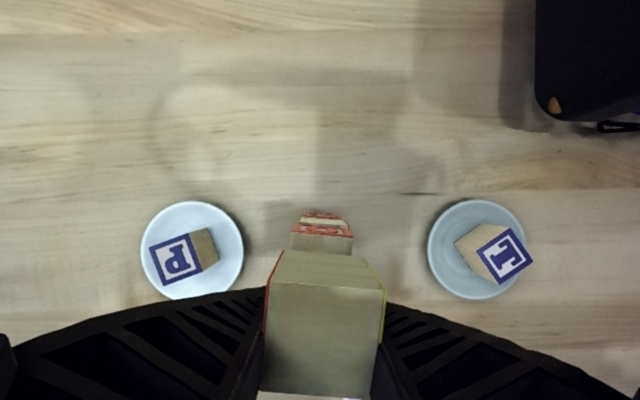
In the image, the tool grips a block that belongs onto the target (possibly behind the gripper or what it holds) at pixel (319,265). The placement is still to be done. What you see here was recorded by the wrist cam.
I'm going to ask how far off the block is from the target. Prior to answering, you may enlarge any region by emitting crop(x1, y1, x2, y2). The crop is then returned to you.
crop(240, 170, 420, 350)
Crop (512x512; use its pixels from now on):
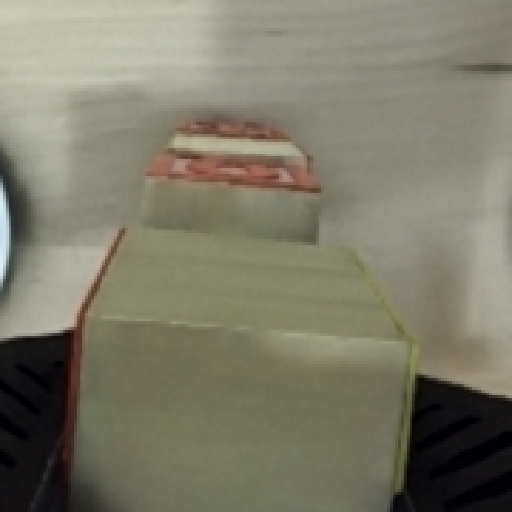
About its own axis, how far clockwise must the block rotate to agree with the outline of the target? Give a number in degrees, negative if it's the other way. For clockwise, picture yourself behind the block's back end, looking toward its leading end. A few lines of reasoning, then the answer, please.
Across its leading end, its midline runs from (112, 334) to (341, 354)
Matched to the target, that would run from (112, 334) to (341, 354)
So it's rolled about 0°
Answer: 0
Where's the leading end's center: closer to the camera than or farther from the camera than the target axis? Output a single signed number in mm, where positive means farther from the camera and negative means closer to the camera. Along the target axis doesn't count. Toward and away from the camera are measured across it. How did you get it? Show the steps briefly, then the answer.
Leading end at (227, 344), target at (225, 271)
Gap along the axis ≈ 22.2 mm
Pushed straight on, it lands at (225, 290)
Its miss has a component of 19.2 px farther from the camera
Scale that way ≈ 6.09 px/mm
Offset = 19.2 / 6.09 = 3.2 mm
Answer: +3.2
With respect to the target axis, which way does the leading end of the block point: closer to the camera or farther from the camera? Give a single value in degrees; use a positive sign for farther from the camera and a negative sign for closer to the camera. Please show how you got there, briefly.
Leading end at (227, 344)
20 mm back along its center line: (230, 432)
If it were straight, that would be at (229, 423)
The difference has a component of 9.1 px farther from the camera
At about 9.8 px/mm, that's 9.1 / 9.8 = 0.9 mm
Its back end leans asin(0.9 / 20) = 3° that way, so its leading end points closer to the camera
Answer: -3
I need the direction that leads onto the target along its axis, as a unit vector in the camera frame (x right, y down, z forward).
[-0.01, -0.01, 1.00]
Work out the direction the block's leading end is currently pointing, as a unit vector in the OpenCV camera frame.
[-0.02, -0.06, 1.00]
